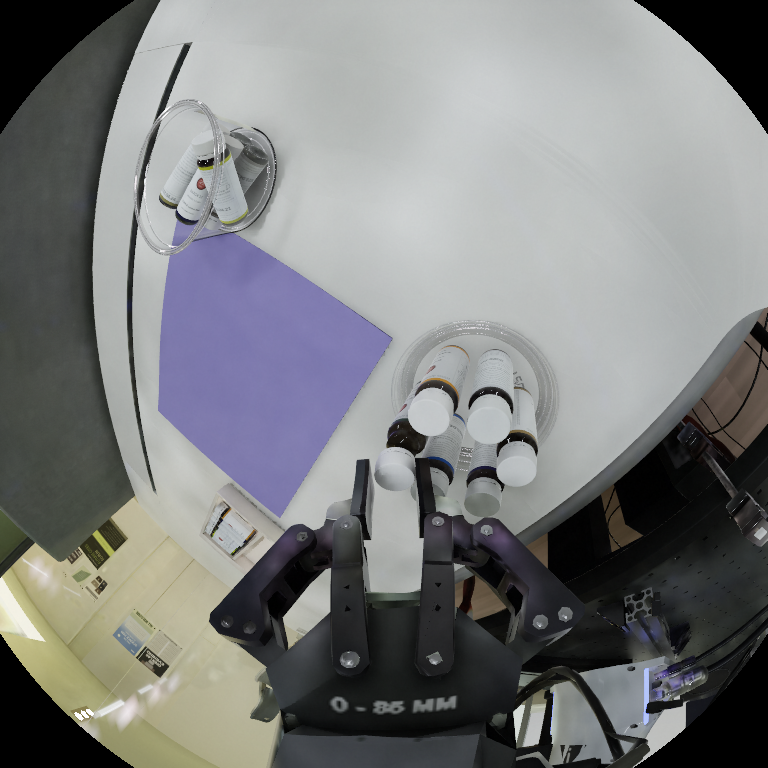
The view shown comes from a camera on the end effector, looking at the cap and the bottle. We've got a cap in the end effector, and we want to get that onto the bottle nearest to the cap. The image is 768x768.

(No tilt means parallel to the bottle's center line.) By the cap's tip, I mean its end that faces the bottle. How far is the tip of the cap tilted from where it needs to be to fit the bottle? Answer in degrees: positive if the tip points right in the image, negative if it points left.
-14°
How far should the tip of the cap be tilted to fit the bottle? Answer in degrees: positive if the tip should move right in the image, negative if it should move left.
+14°
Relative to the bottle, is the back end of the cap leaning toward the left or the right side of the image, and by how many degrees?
Toward the right side, 14 degrees
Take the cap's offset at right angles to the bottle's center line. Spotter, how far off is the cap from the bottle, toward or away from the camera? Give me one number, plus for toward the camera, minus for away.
-2 mm
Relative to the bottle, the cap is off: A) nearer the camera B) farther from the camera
B
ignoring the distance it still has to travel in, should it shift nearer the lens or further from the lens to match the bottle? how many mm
nearer the lens, 2 mm
